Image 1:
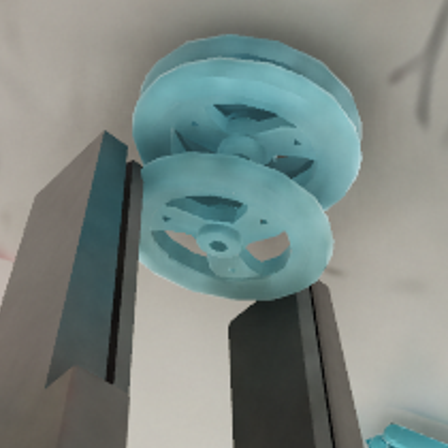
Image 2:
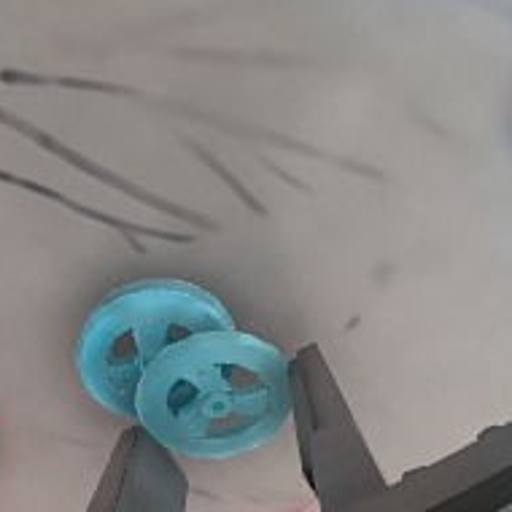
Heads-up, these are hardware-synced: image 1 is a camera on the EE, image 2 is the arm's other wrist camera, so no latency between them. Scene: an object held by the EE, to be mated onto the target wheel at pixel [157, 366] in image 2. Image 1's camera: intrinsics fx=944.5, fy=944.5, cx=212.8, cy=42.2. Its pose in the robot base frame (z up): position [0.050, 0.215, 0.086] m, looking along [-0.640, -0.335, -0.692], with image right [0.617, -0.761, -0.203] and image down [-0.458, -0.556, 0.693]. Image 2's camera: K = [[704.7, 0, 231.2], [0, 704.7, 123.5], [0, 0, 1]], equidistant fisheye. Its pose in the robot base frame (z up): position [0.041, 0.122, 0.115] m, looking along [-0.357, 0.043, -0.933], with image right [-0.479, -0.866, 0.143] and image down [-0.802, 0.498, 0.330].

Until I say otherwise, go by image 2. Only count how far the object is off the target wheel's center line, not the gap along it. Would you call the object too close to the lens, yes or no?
No
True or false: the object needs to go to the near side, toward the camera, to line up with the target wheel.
True
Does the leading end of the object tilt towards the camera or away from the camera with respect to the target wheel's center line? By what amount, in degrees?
0°
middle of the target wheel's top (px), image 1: (241, 160)
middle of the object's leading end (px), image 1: (225, 216)
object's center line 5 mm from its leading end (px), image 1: (218, 246)
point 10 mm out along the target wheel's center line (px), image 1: (226, 223)
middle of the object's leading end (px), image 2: (215, 389)
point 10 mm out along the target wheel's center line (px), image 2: (160, 401)
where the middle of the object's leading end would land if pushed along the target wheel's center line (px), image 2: (214, 387)
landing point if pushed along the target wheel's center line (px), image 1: (226, 212)
